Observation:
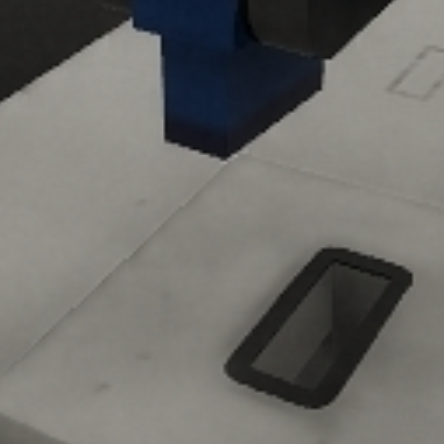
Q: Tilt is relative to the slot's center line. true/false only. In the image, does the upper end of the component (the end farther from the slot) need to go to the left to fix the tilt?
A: true
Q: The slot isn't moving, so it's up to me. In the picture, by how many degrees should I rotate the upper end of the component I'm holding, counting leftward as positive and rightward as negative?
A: 3.3°
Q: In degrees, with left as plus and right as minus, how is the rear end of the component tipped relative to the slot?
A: -3.3°
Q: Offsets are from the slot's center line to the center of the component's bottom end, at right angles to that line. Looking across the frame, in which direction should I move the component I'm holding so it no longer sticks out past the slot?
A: To the right.
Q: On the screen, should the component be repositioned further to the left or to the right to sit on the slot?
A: It should be repositioned further to the right.
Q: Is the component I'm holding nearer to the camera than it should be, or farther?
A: It's farther than it should be.
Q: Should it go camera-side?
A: Yes.
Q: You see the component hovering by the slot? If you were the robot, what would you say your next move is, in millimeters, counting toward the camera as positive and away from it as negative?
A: +5.0 mm
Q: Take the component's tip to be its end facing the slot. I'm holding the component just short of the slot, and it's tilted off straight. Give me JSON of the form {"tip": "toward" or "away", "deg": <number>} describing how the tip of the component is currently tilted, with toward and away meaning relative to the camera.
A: {"tip": "toward", "deg": 3.8}
